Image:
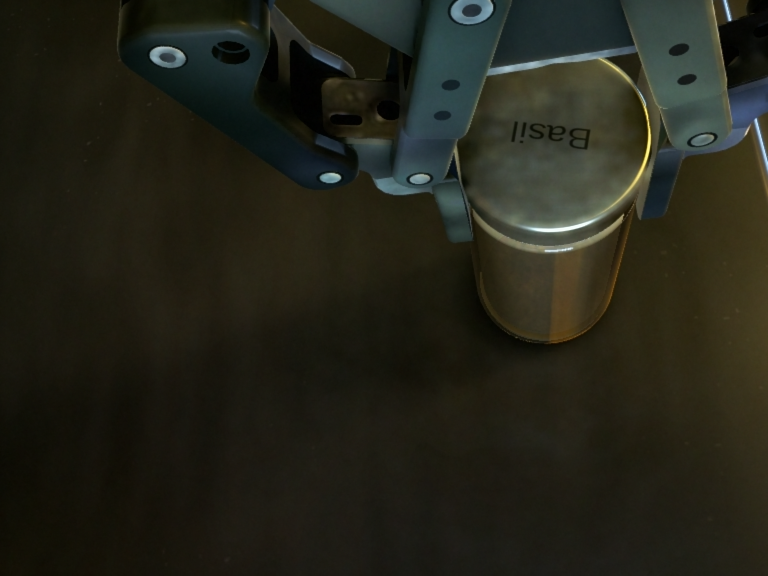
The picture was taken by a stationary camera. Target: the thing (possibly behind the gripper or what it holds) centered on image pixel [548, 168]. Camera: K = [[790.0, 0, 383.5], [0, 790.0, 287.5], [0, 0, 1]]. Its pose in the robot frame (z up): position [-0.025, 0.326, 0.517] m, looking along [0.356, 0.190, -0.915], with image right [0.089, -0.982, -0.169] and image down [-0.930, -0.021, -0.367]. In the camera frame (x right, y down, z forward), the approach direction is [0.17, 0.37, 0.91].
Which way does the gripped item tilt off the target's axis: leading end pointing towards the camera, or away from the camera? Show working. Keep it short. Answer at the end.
If it were straight, the gripped item would be seen about 31° from end-on
It's seen about 21° from end-on
Its back end leans 31 - 21 = 10° towards the camera, so its leading end points away from the camera
So: away
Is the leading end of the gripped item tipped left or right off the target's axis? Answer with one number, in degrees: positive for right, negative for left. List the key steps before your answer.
Leading end at (549, 157)
10 mm back along its center line: (550, 142)
If it were straight, that would be at (550, 135)
The difference has a component of 0.4 px left
At about 4.48 px/mm, that's 0.4 / 4.48 = 0.1 mm
Its back end leans asin(0.1 / 10) = 1° that way, so its leading end points right
So: +1
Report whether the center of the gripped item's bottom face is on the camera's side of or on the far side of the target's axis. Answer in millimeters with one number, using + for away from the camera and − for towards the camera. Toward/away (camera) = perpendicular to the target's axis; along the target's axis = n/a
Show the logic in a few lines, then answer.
Leading end at (549, 157), target at (548, 168)
Gap along the axis ≈ 4.2 mm
Pushed straight on, it lands at (549, 166)
Its miss has a component of 1.3 px away from the camera
Scale that way ≈ 3.59 px/mm
Offset = 1.3 / 3.59 = 0.4 mm
So: +0.4
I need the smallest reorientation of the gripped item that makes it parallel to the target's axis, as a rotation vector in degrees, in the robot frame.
[1, 10, 0]
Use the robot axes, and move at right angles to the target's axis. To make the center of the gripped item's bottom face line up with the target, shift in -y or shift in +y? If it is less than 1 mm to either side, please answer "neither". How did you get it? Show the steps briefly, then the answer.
Move right ≈ -0.2 mm, along [-0.02, -1.00, 0.00]
Move away from the camera ≈ -0.4 mm, along [1.00, -0.02, 0.00]
y: -0.2 × -1.0 + -0.4 × -0.02 = 0.2 mm
So: neither
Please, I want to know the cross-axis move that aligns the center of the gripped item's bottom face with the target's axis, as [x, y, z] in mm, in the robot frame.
[-0.4, 0.2, 0.0]
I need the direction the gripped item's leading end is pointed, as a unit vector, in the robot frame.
[0.18, -0.01, -0.98]
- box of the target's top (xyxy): [460, 94, 639, 247]
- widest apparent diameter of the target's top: 180 px
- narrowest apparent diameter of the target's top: 153 px
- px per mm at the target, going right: 4.2
